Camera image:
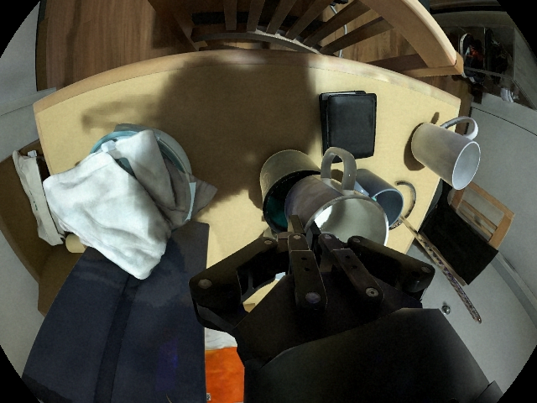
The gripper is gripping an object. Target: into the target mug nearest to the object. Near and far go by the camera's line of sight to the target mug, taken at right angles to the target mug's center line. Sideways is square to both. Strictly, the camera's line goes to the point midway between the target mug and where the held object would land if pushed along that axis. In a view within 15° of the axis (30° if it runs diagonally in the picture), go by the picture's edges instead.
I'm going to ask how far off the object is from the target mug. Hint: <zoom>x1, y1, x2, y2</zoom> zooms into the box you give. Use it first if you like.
<zoom>180, 60, 420, 300</zoom>
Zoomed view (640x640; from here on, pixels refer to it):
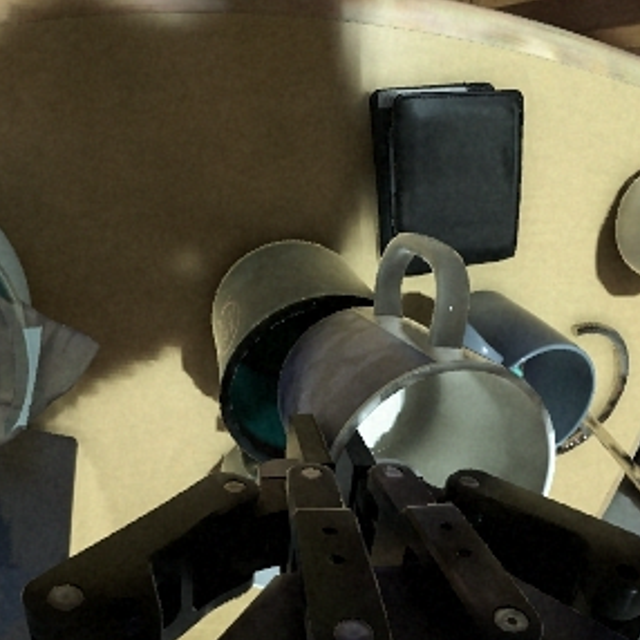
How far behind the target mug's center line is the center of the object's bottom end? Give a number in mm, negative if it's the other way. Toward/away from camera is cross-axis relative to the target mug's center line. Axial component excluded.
-11
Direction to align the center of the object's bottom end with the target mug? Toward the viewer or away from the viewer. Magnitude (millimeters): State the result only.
11 mm away
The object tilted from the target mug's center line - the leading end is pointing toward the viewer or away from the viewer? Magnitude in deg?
15° away
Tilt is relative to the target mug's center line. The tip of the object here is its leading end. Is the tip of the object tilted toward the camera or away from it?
away
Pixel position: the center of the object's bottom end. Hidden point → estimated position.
(361, 391)
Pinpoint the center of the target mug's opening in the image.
(327, 394)
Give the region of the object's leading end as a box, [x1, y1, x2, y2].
[277, 307, 439, 468]
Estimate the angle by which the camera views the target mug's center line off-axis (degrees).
38
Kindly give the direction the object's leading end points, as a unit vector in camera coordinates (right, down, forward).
[-0.07, -0.29, 0.96]
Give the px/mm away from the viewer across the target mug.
1.6
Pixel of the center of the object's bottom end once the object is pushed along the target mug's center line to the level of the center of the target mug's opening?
(346, 364)
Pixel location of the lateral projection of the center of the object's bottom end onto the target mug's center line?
(339, 422)
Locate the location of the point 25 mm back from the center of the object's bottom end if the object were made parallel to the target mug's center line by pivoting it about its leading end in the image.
(380, 425)
